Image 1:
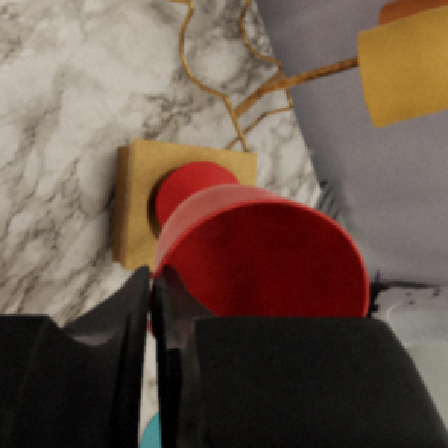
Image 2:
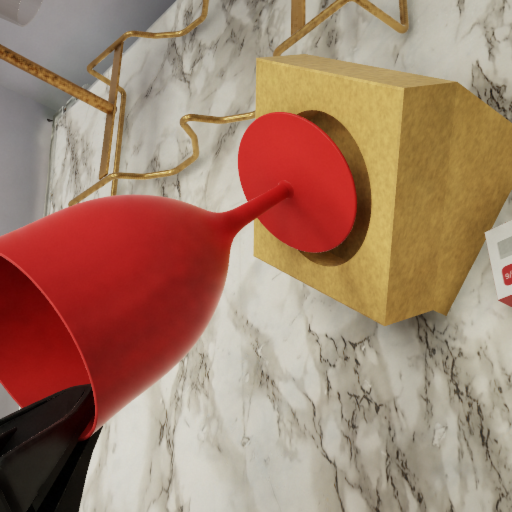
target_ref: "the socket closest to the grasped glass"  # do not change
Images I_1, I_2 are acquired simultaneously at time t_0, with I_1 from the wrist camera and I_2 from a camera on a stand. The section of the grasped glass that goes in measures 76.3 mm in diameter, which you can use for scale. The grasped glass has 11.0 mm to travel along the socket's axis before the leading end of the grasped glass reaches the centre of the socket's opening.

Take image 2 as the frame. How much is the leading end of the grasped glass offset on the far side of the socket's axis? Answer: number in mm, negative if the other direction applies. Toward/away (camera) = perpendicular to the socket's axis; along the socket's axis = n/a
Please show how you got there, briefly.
Image 2: leading end at (295, 183), socket at (317, 189)
Image 1: leading end at (200, 206), socket at (191, 210)
Let g be the gap along the axis, d the offset away from image 2's camera, and s the offset downward in image 2
s ≈ -5.1 mm
In image 2 it looks 10.2 mm out along the axis: 0.79 g + 0.62 d = 10.2
In image 1 it looks -4.2 mm across the axis (down is positive): -0.94 d + 0.35 s = -4.2
Solving: g = 10.9 mm, d = 2.6 mm
Final answer: 2.6
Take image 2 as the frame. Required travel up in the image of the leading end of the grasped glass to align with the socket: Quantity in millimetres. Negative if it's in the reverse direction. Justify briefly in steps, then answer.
Leading end at (295, 183), socket at (317, 189)
Gap along the axis ≈ 11.0 mm
Pushed straight in, it lands at (312, 180)
Its miss has a component of 9.9 px up in the image
Scale that way ≈ 1.95 px/mm
Offset = 9.9 / 1.95 = 5.1 mm
Final answer: -5.1
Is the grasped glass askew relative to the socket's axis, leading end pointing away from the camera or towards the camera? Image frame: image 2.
away
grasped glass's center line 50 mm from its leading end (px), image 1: (210, 222)
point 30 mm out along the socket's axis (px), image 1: (203, 211)
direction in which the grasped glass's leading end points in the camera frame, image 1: [-0.03, -0.23, 0.97]
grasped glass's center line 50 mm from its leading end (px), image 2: (229, 223)
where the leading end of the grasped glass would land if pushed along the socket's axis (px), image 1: (196, 205)
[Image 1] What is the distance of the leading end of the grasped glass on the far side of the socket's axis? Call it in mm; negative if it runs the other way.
3.9
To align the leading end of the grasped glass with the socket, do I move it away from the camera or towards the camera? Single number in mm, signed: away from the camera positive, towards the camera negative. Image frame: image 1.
-3.9
